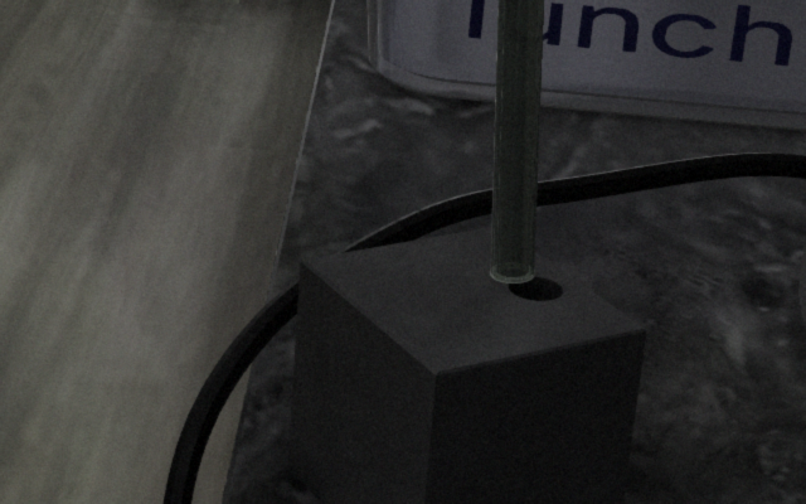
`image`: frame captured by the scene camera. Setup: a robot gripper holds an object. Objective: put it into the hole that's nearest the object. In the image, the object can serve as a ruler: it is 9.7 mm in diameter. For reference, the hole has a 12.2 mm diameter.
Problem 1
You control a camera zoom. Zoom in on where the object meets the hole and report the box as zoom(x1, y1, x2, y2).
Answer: zoom(380, 140, 620, 380)
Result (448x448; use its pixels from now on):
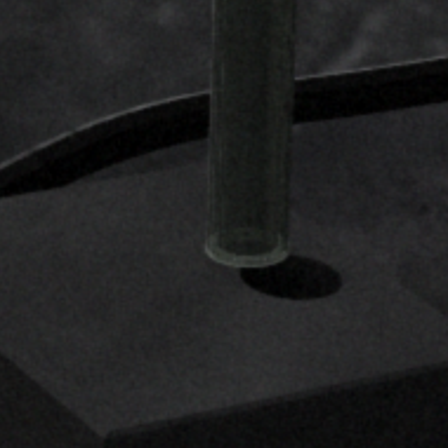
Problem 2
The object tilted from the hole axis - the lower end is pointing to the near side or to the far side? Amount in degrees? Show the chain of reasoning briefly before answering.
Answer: Lower end at (246, 250)
20 mm back along its center line: (252, 93)
If it were straight, that would be at (263, 95)
The difference has a component of 1.5 px to the far side
At about 3.3 px/mm, that's 1.5 / 3.3 = 0.5 mm
Its upper end leans asin(0.5 / 20) = 1° that way, so its lower end points to the near side
So: 1° to the near side
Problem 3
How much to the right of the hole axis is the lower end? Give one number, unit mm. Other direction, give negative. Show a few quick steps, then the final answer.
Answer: Lower end at (246, 250), hole at (291, 277)
Gap along the axis ≈ 2.2 mm
Pushed straight in, it lands at (245, 267)
Its miss has a component of 46.8 px left
Scale that way ≈ 8.49 px/mm
Offset = 46.8 / 8.49 = 5.5 mm
So: -5.5
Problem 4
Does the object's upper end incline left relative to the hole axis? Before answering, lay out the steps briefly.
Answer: Lower end at (246, 250)
20 mm back along its center line: (252, 93)
If it were straight, that would be at (263, 95)
The difference has a component of 11.3 px left
At about 8.63 px/mm, that's 11.3 / 8.63 = 1.3 mm
Its upper end leans asin(1.3 / 20) = 4° that way, so its lower end points right
So: yes
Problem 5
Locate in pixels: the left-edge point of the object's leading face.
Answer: (205, 248)
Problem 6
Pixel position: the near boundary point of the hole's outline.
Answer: (289, 299)
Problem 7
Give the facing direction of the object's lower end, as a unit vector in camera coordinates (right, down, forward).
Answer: [-0.01, 0.92, 0.39]
